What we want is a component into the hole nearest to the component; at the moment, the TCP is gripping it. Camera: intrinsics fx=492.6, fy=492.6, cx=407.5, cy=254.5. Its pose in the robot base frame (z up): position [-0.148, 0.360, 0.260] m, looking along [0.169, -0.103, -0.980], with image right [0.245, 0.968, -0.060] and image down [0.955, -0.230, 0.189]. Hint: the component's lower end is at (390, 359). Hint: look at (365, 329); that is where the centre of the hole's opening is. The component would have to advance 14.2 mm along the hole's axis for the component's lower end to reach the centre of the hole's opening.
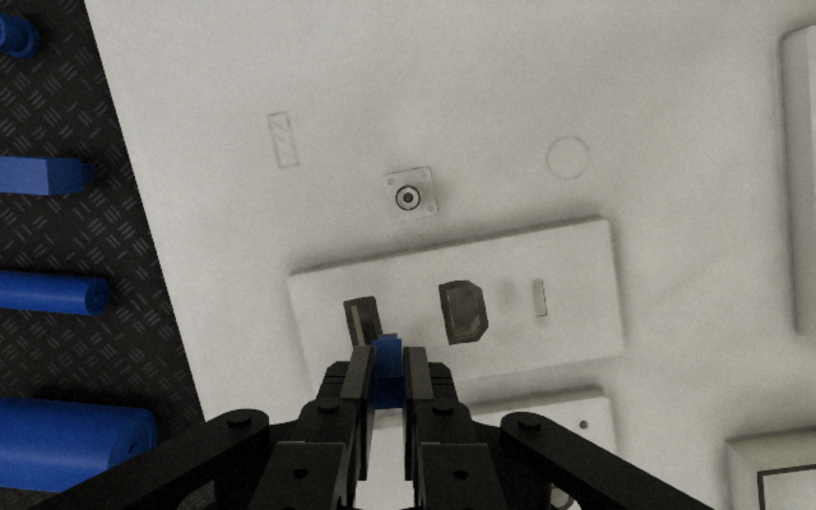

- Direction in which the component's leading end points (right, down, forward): [-0.02, -0.17, 0.98]

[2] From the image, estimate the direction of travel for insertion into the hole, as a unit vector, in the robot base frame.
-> [0.00, 0.00, -1.00]
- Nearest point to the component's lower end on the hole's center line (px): (359, 343)

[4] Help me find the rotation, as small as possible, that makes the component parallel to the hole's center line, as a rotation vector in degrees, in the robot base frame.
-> [5, 0, 0]

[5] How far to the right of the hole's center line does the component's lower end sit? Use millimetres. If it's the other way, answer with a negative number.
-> 12

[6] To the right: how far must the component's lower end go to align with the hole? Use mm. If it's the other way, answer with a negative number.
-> -12

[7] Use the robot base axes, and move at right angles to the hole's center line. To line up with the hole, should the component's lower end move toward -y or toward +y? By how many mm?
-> -y, 9 mm
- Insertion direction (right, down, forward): [0.06, -0.19, 0.98]
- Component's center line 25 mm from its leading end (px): (388, 391)

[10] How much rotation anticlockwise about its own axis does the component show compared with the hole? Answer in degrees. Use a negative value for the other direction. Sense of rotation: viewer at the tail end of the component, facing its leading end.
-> -6
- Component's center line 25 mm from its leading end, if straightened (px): (381, 392)

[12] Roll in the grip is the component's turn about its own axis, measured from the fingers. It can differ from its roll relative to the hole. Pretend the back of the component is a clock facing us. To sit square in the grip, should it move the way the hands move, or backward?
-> It should move the way the hands move, 6°.

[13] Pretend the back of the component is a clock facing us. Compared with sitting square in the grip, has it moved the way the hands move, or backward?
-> It has moved backward, 6°.

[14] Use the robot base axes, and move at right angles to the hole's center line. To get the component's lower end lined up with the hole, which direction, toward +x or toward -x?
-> -x

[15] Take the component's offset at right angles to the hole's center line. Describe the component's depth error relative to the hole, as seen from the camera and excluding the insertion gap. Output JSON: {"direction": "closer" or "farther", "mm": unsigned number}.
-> {"direction": "farther", "mm": 2}

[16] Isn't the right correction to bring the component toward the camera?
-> Yes
